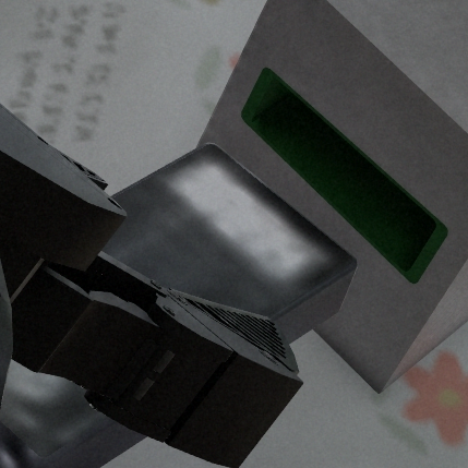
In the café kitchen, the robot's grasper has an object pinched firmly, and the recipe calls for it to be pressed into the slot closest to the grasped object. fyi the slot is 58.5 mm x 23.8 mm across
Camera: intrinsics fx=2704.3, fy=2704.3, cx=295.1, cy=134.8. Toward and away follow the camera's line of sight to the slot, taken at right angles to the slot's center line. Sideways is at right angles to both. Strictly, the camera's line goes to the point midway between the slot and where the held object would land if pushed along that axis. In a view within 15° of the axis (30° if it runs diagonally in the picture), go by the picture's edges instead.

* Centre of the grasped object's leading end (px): [278, 220]
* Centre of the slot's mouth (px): [342, 172]
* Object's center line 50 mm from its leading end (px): [141, 303]
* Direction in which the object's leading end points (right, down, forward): [0.66, -0.38, 0.65]
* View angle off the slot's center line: 52 degrees
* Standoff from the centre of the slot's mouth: 25 mm
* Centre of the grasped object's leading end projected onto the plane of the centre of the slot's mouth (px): [342, 173]
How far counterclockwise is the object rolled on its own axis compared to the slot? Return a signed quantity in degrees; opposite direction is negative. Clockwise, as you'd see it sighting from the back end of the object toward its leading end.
8
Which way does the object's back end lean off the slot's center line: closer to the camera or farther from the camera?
Closer
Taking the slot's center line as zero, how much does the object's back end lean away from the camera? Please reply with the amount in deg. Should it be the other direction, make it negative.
-3
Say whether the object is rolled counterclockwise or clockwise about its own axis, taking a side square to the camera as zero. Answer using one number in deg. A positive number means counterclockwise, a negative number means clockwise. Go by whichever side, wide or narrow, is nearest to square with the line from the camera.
27
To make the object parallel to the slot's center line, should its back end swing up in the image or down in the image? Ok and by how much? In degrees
Down, 4 degrees
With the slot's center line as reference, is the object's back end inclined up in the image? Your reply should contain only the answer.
Yes
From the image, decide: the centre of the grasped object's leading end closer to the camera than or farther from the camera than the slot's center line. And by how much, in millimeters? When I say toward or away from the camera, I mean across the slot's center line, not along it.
0 mm
